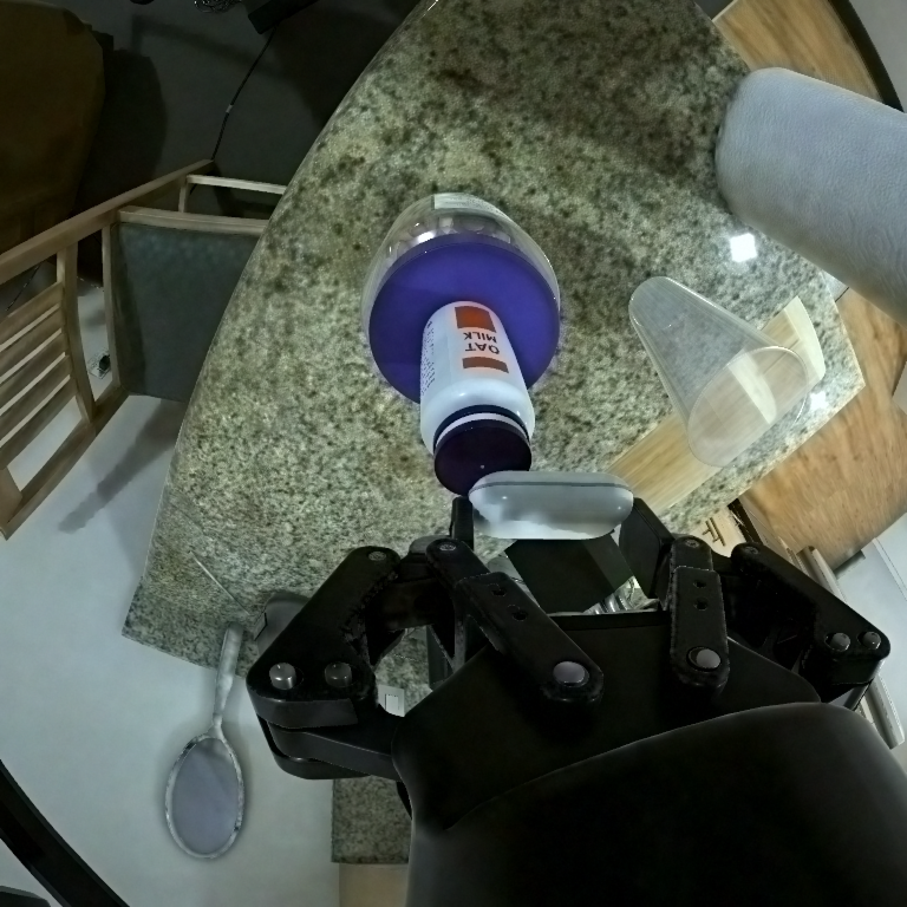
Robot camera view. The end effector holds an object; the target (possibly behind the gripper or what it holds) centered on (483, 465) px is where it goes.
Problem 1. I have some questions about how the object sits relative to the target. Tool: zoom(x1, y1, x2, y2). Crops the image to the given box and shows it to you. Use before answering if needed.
zoom(350, 250, 720, 620)
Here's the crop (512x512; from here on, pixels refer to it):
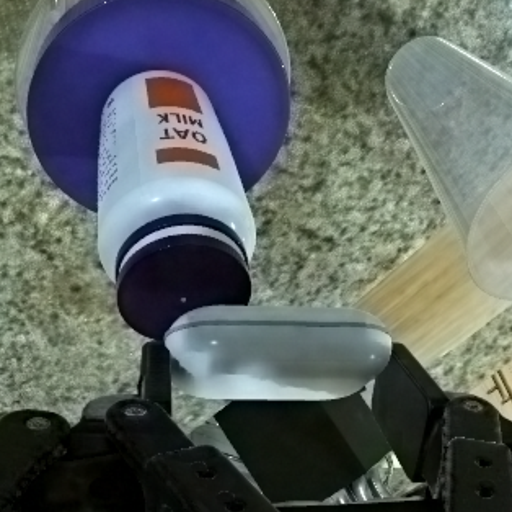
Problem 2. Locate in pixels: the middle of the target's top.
(184, 298)
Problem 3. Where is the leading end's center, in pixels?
(274, 323)
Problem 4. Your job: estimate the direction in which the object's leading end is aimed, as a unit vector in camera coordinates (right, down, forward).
[0.04, -0.93, 0.37]
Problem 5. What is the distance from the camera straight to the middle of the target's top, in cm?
17.9 cm
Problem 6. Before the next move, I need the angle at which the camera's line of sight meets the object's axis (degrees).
72°
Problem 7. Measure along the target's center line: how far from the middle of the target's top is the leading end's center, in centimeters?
1.2 cm
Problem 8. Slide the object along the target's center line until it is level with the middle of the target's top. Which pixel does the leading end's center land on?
(265, 292)
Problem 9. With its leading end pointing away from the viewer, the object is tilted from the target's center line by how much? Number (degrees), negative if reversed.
-25
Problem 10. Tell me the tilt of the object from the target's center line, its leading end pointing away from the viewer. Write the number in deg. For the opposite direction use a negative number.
-25
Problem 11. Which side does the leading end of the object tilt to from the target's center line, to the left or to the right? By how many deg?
Right, 12°
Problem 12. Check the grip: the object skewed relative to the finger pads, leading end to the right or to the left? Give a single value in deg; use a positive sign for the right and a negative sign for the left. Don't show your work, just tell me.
1
